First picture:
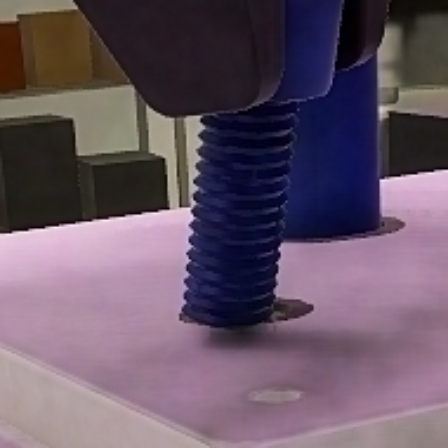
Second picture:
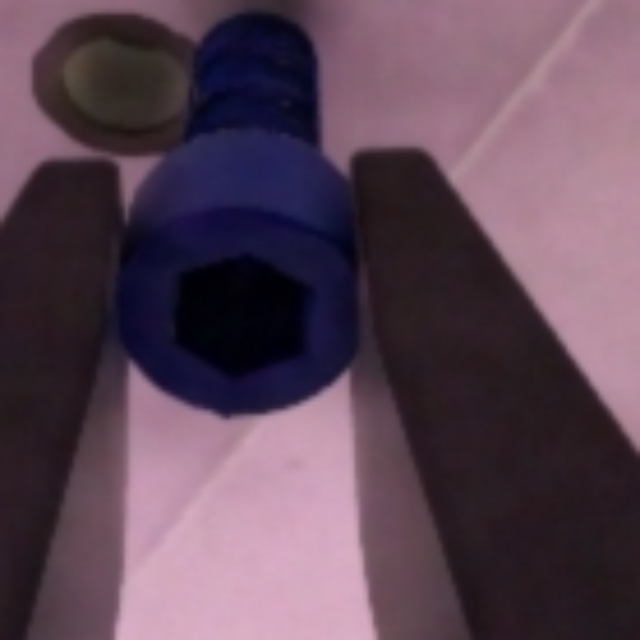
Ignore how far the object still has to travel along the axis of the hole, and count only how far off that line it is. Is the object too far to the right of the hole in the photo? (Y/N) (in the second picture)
Y

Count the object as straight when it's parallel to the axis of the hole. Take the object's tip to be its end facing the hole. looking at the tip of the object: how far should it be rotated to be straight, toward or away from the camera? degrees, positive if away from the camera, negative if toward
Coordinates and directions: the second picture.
-12.9°

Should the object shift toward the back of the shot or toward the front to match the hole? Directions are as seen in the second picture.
Toward the back

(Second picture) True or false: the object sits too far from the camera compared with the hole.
False
